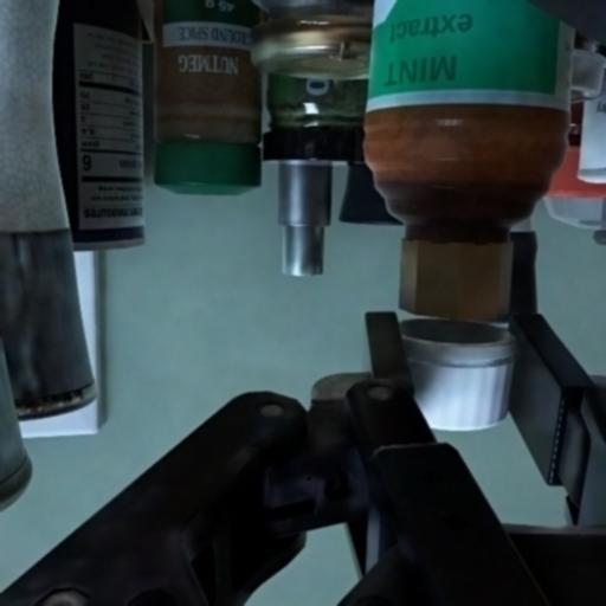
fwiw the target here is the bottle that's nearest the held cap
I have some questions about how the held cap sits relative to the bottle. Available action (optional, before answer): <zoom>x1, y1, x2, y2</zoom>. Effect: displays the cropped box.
<zoom>330, 230, 550, 450</zoom>
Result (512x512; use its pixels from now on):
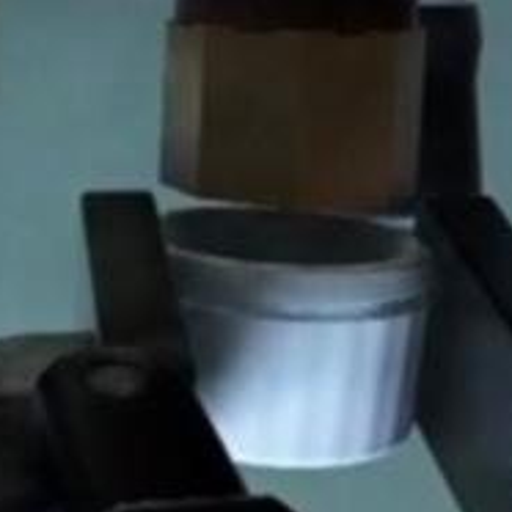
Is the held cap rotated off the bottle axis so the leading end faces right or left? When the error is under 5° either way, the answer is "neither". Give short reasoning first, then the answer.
Leading end at [279, 234]
10 mm back along its center line: [274, 333]
If it were straight, that would be at [274, 334]
The difference has a component of 0.3 px left
At about 10.3 px/mm, that's 0.3 / 10.3 = 0.0 mm
Its tail end leans asin(0.0 / 10) = 0° that way
So: neither
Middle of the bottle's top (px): [285, 188]
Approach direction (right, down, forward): [0.02, -0.99, -0.15]
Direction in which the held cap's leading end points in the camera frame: [0.02, -0.98, -0.18]
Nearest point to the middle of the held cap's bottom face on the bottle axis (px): [283, 232]
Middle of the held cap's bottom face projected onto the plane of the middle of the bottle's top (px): [282, 190]
